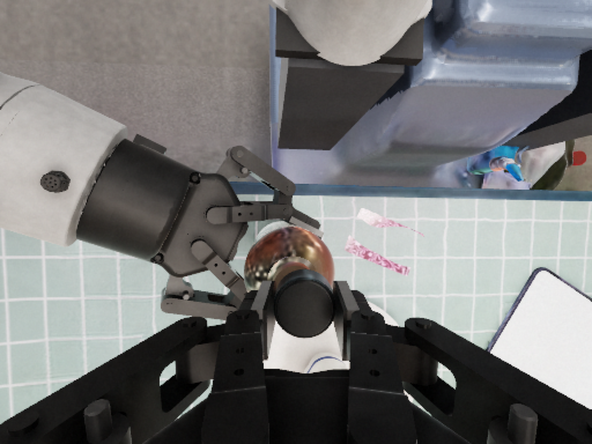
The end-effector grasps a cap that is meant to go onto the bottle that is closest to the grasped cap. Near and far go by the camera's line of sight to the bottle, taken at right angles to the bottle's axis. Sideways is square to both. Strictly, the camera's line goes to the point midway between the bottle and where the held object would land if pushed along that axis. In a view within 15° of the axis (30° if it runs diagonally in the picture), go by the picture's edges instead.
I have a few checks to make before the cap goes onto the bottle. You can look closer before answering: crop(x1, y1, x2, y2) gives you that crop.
crop(240, 230, 360, 350)
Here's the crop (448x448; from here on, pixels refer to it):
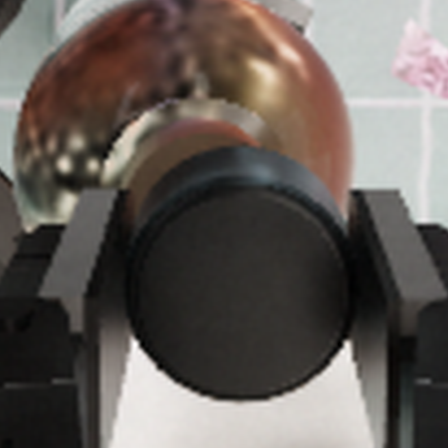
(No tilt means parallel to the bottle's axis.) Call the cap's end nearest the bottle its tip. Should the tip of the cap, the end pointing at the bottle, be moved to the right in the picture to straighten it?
No
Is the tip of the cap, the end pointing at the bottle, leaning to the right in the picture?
Yes
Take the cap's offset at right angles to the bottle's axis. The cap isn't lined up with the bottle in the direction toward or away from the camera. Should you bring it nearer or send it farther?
Nearer
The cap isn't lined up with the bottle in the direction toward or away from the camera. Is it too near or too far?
Too far
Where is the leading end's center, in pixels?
[239, 250]
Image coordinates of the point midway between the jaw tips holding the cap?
[240, 273]
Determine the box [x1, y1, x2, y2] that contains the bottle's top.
[119, 133, 292, 304]
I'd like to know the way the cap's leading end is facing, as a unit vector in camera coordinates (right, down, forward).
[0.01, -0.10, 1.00]
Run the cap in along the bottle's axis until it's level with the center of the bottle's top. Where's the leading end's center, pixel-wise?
[235, 241]
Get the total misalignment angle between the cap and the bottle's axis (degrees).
7°
